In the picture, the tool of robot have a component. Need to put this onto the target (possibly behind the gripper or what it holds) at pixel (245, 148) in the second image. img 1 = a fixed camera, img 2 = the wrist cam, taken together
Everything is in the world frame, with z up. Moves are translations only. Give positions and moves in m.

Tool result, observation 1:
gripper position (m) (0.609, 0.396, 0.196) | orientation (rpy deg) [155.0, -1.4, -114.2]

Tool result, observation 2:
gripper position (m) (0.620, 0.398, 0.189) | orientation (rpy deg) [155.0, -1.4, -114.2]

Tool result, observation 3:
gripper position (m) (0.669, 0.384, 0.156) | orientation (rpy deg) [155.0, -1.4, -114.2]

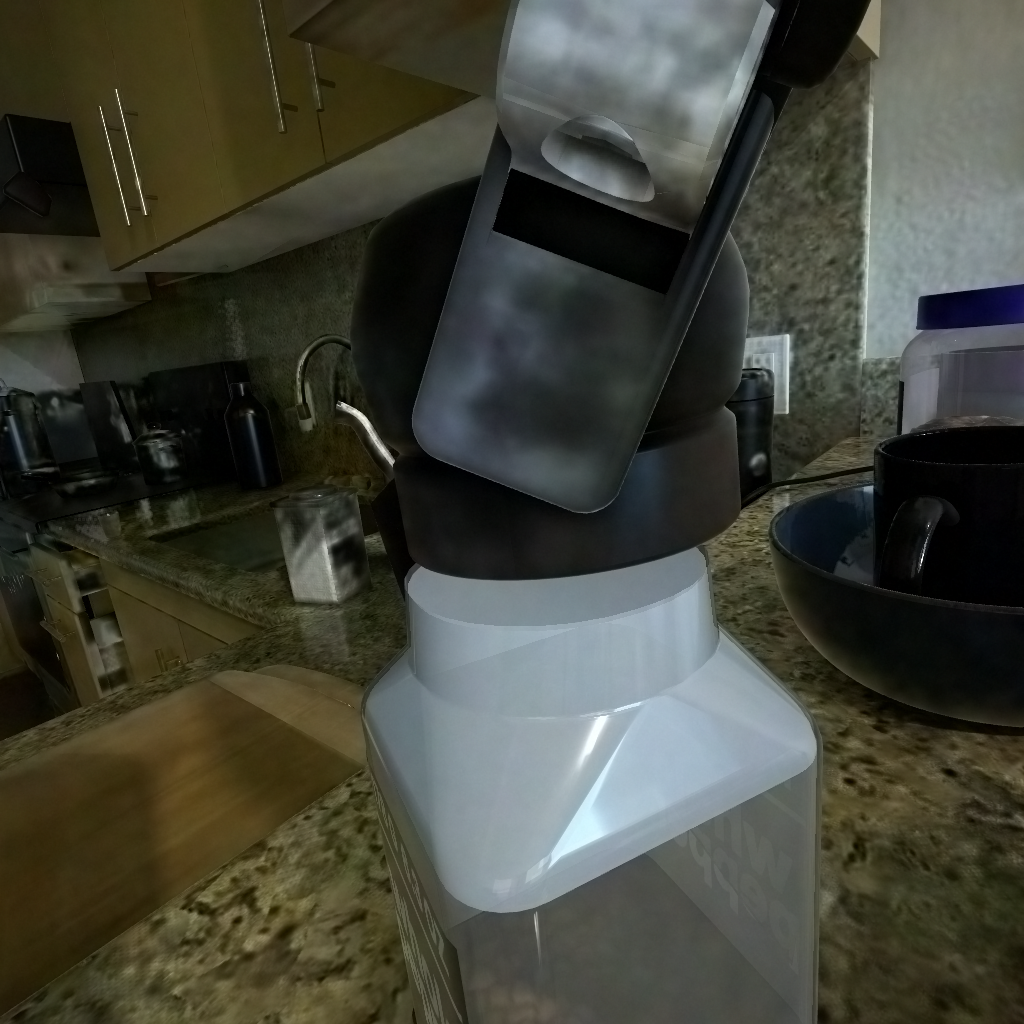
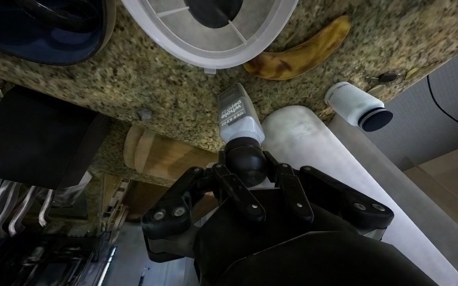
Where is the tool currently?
(0.669, 0.384, 0.156)

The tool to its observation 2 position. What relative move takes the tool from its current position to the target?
(-0.049, 0.014, 0.033)

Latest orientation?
[155.0, -1.4, -114.2]
